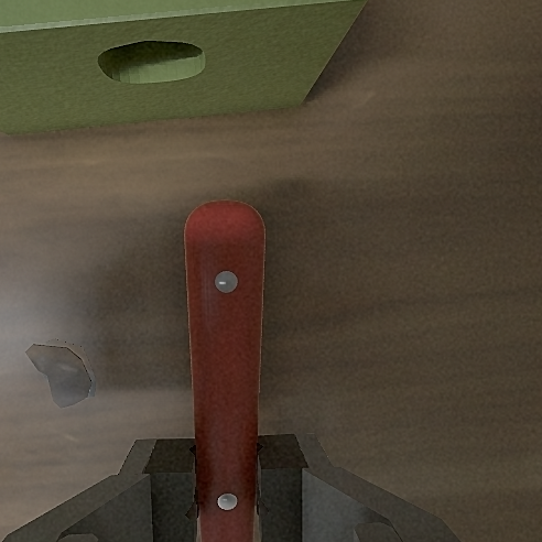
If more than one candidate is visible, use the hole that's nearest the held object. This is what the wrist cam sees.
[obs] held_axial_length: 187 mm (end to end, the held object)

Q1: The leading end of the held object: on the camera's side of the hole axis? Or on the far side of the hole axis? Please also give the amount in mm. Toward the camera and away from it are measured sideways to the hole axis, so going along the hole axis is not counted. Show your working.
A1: Leading end at (224, 200), hole at (153, 64)
Gap along the axis ≈ 26.2 mm
Pushed straight in, it lands at (210, 57)
Its miss has a component of 2.8 px towards the camera
Scale that way ≈ 2.55 px/mm
Offset = 2.8 / 2.55 = 1.1 mm
Answer: Camera's side, 1.1 mm
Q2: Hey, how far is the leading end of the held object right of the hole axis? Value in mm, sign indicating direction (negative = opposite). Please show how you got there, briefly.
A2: Leading end at (224, 200), hole at (153, 64)
Gap along the axis ≈ 26.2 mm
Pushed straight in, it lands at (210, 57)
Its miss has a component of 56.9 px right
Scale that way ≈ 5.28 px/mm
Offset = 56.9 / 5.28 = 10.8 mm
Answer: 10.8
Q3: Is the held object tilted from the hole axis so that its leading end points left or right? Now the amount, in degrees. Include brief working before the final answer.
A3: Leading end at (224, 200)
50 mm back along its center line: (226, 425)
If it were straight, that would be at (247, 425)
The difference has a component of 21.3 px left
At about 4.36 px/mm, that's 21.3 / 4.36 = 4.9 mm
Its rear end leans asin(4.9 / 50) = 6° that way, so its leading end points right
Answer: Right, 6°
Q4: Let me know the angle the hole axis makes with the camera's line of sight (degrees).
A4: 67°
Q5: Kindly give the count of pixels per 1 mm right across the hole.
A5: 5.3
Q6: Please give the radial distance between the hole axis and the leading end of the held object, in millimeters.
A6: 10.8 mm
